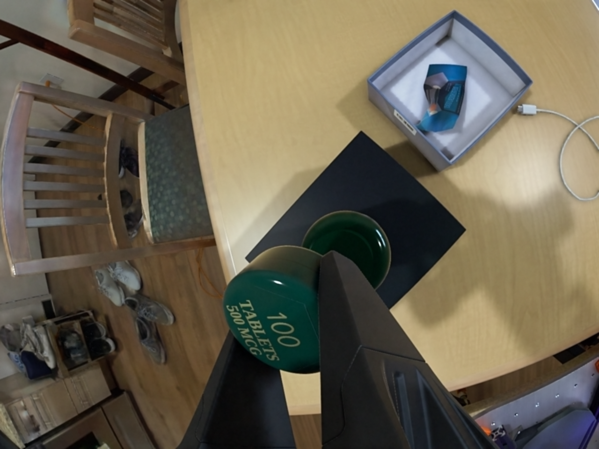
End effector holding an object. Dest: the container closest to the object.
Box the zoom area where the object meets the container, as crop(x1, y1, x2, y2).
crop(190, 120, 430, 360)
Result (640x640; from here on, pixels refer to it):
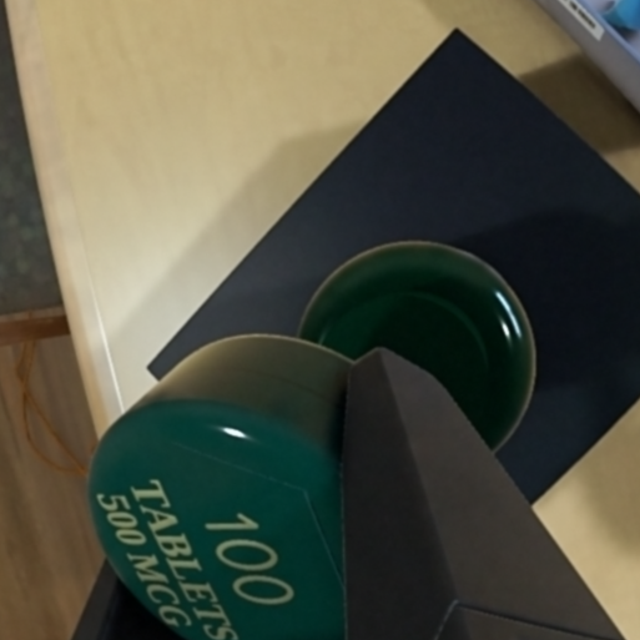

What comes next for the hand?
Tilt the object's rear end 9° right and 21° up in the image, pivoting on its leading end. Move the object 0.0085 m right and 0.0053 m up in the image. Then push it straight on.

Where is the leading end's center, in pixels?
(293, 473)

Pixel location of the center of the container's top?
(399, 383)

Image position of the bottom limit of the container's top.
(397, 470)

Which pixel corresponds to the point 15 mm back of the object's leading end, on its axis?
(242, 548)

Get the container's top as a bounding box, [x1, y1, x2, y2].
[312, 294, 488, 470]

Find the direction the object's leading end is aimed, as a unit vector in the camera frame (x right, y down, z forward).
[0.38, -0.38, 0.84]

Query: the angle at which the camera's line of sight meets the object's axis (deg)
43°

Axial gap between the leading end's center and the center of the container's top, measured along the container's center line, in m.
Unclear from nearly end-on: probably 0.0340 to 0.0490 m. A side view would help.

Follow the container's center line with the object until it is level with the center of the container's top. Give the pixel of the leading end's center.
(351, 411)

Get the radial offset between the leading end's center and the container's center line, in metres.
0.0100 m
